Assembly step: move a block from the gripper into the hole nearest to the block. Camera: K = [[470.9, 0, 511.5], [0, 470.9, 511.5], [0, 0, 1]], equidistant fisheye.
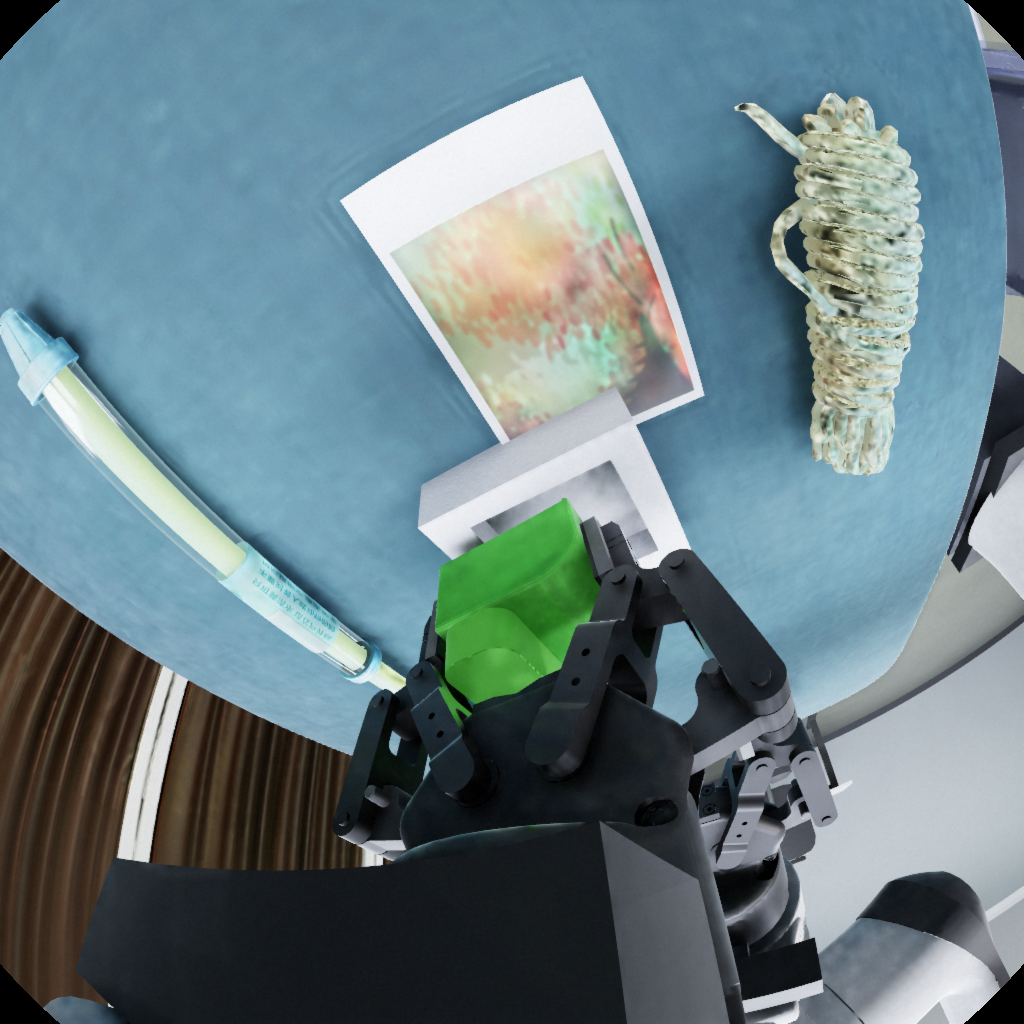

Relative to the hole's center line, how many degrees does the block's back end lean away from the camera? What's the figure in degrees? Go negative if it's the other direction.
-11

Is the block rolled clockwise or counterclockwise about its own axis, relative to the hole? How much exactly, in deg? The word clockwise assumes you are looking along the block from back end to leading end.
Counterclockwise, 1 deg

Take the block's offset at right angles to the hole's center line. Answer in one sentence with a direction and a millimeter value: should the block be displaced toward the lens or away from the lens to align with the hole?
It should be displaced 7 mm toward the lens.

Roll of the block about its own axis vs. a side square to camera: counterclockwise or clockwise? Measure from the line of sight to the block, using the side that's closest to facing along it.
Counterclockwise

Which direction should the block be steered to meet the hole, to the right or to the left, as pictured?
It should be steered to the right.

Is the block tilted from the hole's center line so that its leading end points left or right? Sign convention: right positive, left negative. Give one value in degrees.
-1
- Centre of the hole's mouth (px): [571, 540]
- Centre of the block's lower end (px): [537, 580]
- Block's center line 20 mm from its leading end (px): [542, 612]
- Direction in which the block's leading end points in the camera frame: [-0.06, -0.53, 0.84]
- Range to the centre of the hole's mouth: 21.3 cm
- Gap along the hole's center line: 14 mm
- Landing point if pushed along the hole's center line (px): [534, 557]
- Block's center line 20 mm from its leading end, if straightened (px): [543, 618]
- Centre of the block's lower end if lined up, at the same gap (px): [576, 563]
